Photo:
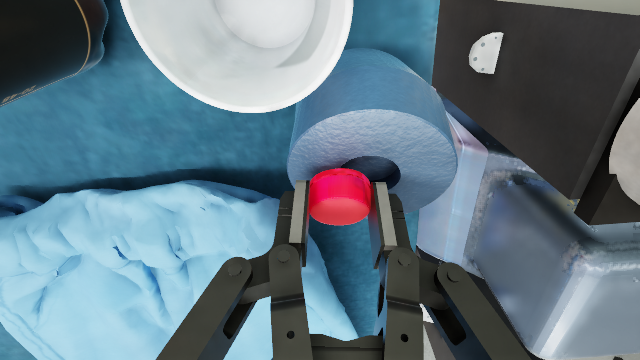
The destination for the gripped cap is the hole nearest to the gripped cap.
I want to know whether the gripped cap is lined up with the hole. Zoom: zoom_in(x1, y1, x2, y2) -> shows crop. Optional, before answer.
zoom_in(270, 100, 470, 300)
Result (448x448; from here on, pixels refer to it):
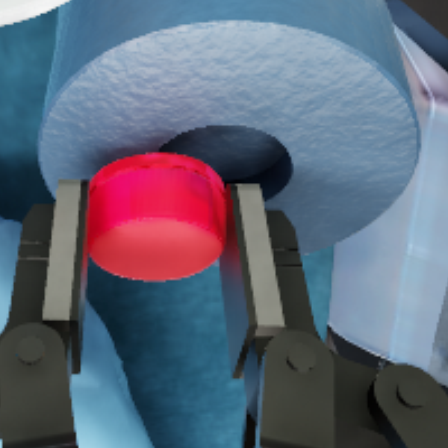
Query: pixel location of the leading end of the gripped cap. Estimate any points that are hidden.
(156, 191)
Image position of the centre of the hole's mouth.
(221, 171)
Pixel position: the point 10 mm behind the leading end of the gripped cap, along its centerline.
(156, 229)
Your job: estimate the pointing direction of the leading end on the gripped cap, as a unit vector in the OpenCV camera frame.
[0.03, -0.83, 0.56]
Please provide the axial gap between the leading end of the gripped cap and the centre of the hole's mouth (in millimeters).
6.9
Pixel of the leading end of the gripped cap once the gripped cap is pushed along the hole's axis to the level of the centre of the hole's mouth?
(157, 168)
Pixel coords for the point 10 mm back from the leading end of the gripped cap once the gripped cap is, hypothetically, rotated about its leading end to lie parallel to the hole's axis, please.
(154, 227)
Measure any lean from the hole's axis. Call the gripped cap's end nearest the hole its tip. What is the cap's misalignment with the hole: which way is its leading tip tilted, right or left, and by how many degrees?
Left, 3 degrees
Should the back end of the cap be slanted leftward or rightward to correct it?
It should be slanted leftward.
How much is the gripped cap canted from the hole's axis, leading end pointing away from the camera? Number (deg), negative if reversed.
-5
